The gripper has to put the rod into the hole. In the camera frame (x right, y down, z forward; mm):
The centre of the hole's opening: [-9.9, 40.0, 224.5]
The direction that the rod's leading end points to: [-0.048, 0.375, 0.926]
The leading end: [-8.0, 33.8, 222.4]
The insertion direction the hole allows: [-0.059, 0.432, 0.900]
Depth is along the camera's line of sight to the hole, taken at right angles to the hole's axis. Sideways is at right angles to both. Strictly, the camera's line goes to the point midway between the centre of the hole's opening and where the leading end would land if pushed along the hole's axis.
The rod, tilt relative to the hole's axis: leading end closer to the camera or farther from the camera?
farther
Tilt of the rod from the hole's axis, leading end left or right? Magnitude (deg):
0°
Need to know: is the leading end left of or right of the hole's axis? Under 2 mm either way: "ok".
ok
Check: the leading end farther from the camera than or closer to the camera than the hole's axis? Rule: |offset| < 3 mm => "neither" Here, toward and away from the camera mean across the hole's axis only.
farther
